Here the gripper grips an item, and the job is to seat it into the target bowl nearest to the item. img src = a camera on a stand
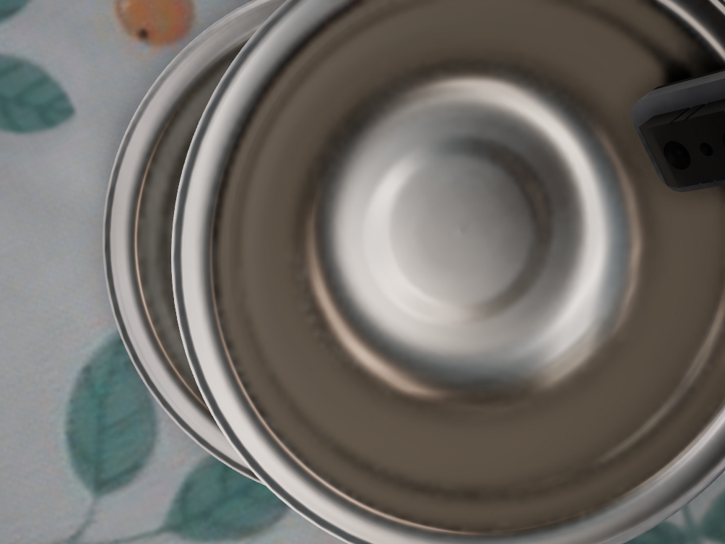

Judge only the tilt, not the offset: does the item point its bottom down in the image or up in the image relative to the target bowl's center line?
up
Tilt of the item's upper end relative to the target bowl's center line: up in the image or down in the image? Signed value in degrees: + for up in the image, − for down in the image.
-14
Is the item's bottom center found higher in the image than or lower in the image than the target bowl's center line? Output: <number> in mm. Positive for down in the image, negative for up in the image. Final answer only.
0.9
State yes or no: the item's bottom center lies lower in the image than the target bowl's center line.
yes
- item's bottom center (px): [459, 229]
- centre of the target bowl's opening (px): [370, 235]
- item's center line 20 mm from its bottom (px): [478, 241]
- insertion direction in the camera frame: [0.02, 0.08, 1.00]
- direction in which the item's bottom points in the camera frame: [-0.14, -0.16, 0.98]
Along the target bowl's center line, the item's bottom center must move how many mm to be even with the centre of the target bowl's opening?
Hard to tell when looking along the axis: about 12 to 46 mm. A side view would settle it.
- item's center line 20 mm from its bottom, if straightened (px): [464, 219]
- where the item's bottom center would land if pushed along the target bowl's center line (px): [454, 238]
